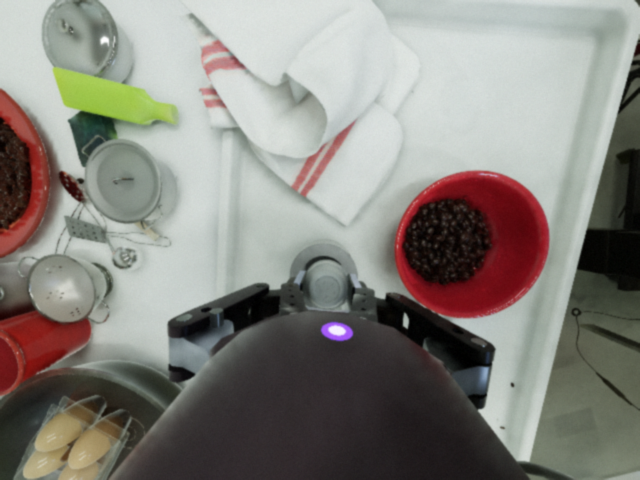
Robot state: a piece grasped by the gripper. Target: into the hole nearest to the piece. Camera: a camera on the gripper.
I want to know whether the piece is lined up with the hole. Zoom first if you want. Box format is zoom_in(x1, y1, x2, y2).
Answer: zoom_in(260, 230, 380, 350)
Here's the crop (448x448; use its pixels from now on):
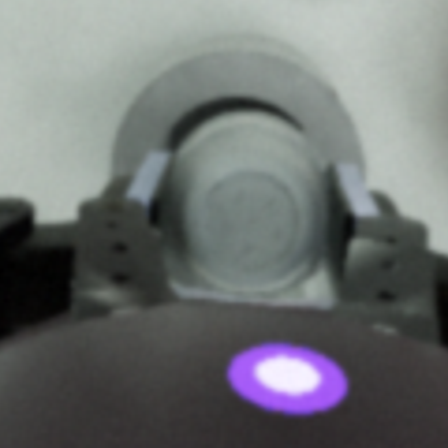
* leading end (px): [247, 192]
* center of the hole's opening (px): [236, 177]
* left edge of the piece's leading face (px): [167, 184]
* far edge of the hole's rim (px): [230, 256]
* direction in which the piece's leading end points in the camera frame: [0.03, 0.12, 0.99]
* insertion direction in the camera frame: [0.05, -0.11, 0.99]
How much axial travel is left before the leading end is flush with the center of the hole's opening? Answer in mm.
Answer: Hard to tell at this size: probably 4 to 28 mm. A closer look would help.
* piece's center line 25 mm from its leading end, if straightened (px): [245, 222]
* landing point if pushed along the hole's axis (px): [248, 180]
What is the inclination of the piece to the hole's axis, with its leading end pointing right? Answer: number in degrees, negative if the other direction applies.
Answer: 0
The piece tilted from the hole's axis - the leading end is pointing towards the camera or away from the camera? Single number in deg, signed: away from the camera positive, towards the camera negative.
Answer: +13
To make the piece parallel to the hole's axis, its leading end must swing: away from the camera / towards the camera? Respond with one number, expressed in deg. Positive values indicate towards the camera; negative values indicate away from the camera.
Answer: +13
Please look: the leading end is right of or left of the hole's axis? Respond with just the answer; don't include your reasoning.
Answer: right
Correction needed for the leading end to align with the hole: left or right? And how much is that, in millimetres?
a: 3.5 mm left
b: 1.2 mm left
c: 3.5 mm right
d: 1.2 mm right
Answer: a
